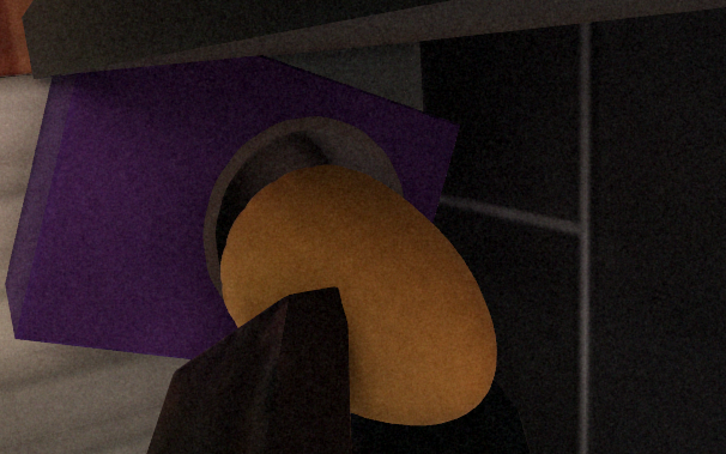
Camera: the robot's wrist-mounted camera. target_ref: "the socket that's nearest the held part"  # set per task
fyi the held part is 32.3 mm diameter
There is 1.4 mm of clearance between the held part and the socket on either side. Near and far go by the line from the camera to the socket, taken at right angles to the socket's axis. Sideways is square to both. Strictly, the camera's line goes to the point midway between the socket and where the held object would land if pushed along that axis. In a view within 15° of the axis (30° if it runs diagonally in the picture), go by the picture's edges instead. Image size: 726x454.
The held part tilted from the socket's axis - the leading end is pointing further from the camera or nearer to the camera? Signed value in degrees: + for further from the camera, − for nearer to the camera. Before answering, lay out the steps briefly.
Leading end at (317, 263)
30 mm back along its center line: (412, 339)
If it were straight, that would be at (426, 317)
The difference has a component of 4.0 px nearer to the camera
At about 6.42 px/mm, that's 4.0 / 6.42 = 0.6 mm
Its rear end leans asin(0.6 / 30) = 1° that way, so its leading end points further from the camera
Final answer: 1
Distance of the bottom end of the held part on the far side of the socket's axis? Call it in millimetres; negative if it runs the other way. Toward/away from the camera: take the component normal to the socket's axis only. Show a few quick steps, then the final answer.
Leading end at (317, 263), socket at (311, 230)
Gap along the axis ≈ 10.4 mm
Pushed straight in, it lands at (290, 250)
Its miss has a component of 10.8 px nearer to the camera
Scale that way ≈ 5.03 px/mm
Offset = 10.8 / 5.03 = 2.1 mm
Final answer: -2.1
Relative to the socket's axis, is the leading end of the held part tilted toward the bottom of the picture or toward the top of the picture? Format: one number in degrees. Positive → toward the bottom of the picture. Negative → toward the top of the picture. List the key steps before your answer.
Leading end at (317, 263)
30 mm back along its center line: (412, 339)
If it were straight, that would be at (426, 317)
The difference has a component of 25.6 px toward the bottom of the picture
At about 8.16 px/mm, that's 25.6 / 8.16 = 3.1 mm
Its rear end leans asin(3.1 / 30) = 6° that way, so its leading end points toward the top of the picture
Final answer: -6
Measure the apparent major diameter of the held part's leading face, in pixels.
202 px
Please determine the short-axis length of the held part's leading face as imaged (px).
175 px
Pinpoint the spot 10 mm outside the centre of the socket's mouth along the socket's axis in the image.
(338, 241)
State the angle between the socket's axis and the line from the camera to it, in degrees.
28 degrees
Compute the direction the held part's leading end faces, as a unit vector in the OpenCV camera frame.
[-0.36, -0.27, 0.89]
